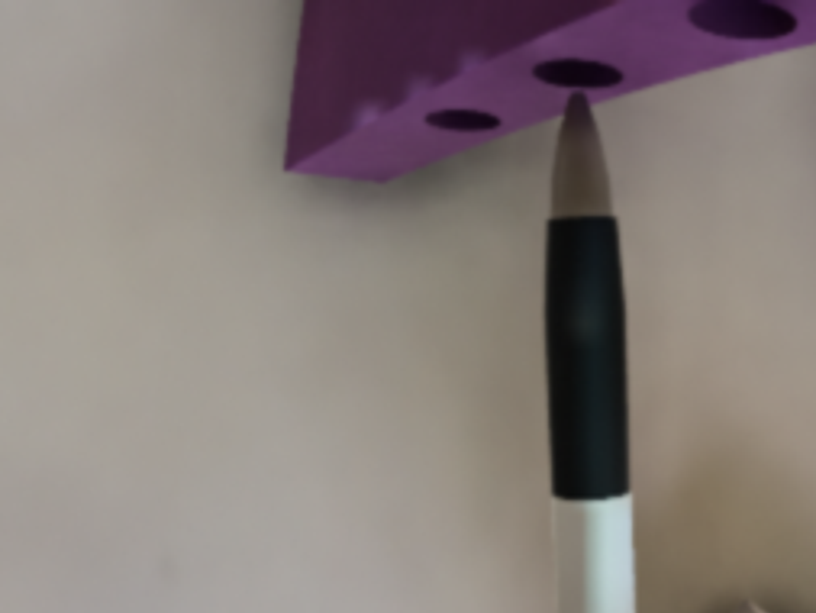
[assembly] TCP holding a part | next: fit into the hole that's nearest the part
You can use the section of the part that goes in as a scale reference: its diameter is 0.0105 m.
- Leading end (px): [577, 92]
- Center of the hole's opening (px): [577, 74]
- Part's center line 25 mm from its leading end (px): [583, 274]
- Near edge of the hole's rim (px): [578, 59]
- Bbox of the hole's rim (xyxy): [532, 59, 623, 88]
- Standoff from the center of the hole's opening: 3.7 mm
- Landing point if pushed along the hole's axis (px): [579, 66]
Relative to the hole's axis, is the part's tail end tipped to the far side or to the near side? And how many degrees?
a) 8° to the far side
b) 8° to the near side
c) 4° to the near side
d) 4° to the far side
a
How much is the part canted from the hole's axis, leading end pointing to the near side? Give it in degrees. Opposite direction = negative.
8
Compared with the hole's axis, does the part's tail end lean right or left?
Right
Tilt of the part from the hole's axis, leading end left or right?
Left
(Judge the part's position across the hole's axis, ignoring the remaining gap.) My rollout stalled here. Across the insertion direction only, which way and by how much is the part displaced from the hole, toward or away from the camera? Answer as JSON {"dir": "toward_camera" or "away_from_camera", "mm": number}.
{"dir": "toward_camera", "mm": 3.2}
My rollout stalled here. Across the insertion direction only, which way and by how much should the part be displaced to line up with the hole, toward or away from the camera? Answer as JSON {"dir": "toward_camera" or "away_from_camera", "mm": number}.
{"dir": "away_from_camera", "mm": 3.2}
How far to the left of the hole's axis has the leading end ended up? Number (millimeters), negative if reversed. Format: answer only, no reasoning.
-0.2
